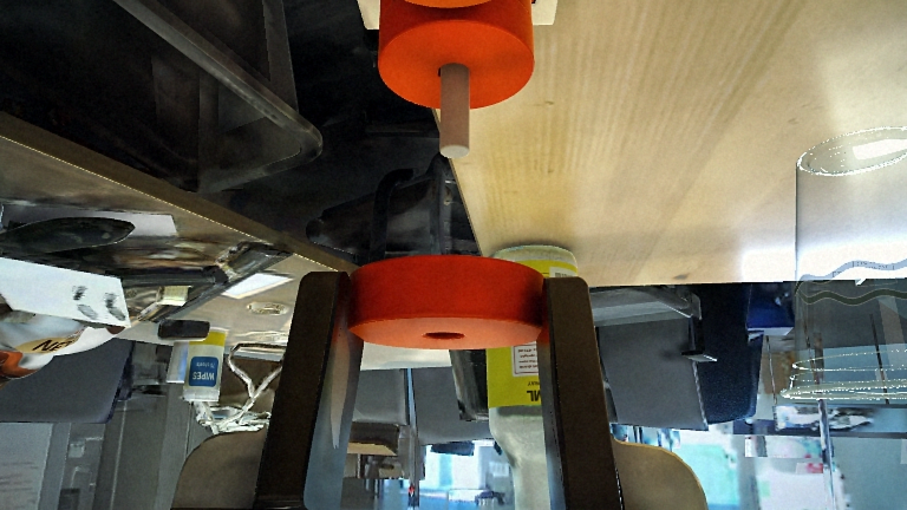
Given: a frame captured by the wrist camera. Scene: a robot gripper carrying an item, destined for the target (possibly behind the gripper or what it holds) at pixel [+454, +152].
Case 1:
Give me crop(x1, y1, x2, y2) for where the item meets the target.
crop(180, 0, 640, 460)
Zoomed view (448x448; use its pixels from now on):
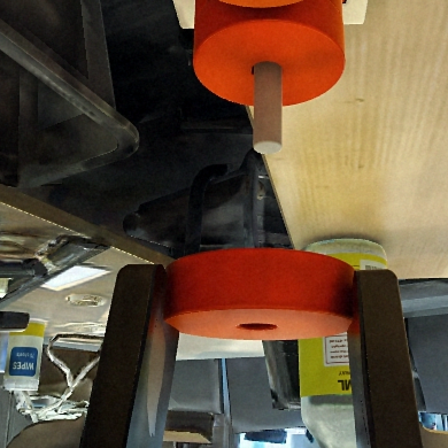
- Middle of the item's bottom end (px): [260, 274]
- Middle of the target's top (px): [267, 148]
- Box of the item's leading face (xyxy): [163, 246, 356, 294]
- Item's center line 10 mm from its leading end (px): [259, 325]
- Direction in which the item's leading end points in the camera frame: [0.01, -0.96, 0.29]
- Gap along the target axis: 34.0 mm
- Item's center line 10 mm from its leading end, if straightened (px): [260, 325]
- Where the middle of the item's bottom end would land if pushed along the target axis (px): [260, 116]
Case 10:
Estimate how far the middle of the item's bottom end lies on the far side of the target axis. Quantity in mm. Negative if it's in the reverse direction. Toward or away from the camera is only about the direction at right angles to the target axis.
-15.3
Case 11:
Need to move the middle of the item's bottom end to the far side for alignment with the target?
Yes
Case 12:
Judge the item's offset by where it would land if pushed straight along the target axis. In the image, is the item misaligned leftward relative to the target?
Yes
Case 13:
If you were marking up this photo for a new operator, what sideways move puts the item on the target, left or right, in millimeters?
Right, 1.5 mm
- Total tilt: 1°
